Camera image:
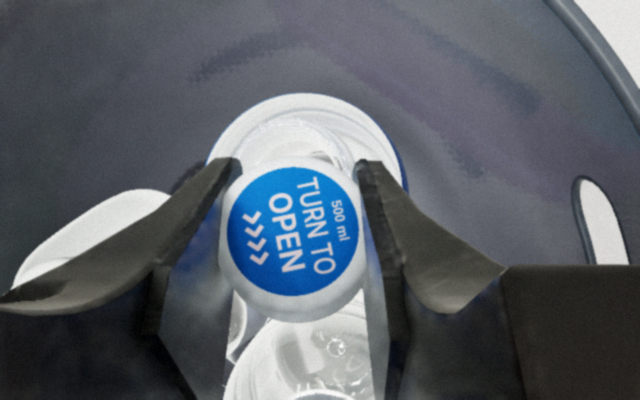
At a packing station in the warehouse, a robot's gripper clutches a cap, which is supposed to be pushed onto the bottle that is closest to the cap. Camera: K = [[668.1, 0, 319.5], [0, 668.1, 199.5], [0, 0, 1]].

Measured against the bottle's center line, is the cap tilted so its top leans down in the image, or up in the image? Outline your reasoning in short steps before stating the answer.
Lower end at (297,247)
10 mm back along its center line: (294,237)
If it were straight, that would be at (293,247)
The difference has a component of 10.4 px up in the image
At about 5.18 px/mm, that's 10.4 / 5.18 = 2.0 mm
Its top leans asin(2.0 / 10) = 12° that way, so its lower end points down in the image
=> Up
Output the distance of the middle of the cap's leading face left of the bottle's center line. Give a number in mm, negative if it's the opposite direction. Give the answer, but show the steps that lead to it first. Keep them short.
Lower end at (297,247), bottle at (287,174)
Gap along the axis ≈ 7.0 mm
Pushed straight on, it lands at (300,247)
Its miss has a component of 13.6 px right
Scale that way ≈ 4.54 px/mm
Offset = 13.6 / 4.54 = 3.0 mm
=> -3.0
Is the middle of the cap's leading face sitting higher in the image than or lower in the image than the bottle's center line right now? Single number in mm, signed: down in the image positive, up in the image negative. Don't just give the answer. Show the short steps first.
Lower end at (297,247), bottle at (287,174)
Gap along the axis ≈ 7.0 mm
Pushed straight on, it lands at (300,247)
Its miss has a component of 73.2 px down in the image
Scale that way ≈ 4.55 px/mm
Offset = 73.2 / 4.55 = 16.1 mm
=> 16.1
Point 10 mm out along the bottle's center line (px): (282,169)
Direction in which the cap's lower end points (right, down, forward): [0.03, 0.27, 0.96]
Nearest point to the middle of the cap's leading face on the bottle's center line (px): (283,170)
